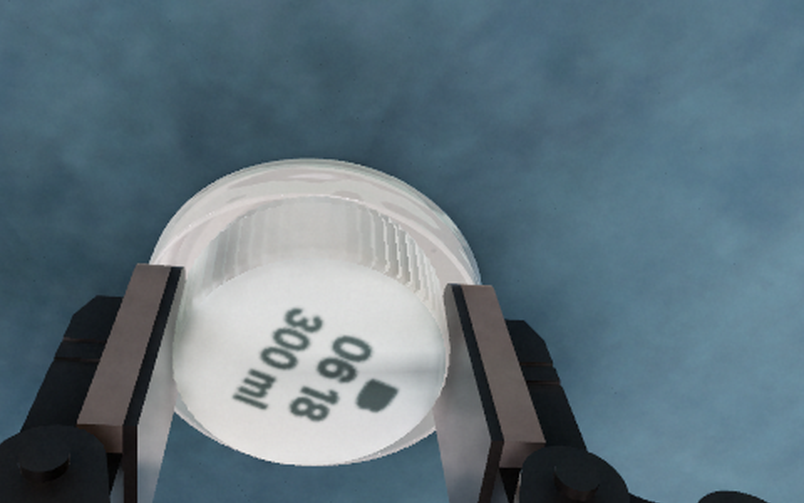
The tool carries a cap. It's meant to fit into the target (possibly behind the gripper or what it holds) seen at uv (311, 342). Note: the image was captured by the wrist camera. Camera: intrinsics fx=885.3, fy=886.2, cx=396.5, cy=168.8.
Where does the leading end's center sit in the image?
(313, 298)

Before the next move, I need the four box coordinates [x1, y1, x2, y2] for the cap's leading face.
[191, 194, 433, 389]

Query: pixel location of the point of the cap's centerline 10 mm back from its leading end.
(313, 338)

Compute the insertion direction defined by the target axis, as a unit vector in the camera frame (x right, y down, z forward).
[0.00, -0.50, 0.86]

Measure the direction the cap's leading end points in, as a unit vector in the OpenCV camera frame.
[-0.07, -0.49, 0.87]

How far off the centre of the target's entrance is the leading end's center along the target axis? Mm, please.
2.4 mm

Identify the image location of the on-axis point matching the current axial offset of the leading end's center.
(309, 352)

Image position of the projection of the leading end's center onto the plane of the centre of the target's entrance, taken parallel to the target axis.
(315, 289)

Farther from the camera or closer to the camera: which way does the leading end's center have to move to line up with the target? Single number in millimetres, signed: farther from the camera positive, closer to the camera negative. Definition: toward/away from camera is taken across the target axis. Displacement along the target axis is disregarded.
+11.5

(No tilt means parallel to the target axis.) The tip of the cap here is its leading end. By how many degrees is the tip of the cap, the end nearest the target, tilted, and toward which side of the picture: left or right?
4° to the left

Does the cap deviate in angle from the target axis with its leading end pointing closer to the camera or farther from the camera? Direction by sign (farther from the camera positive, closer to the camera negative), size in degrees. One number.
+1
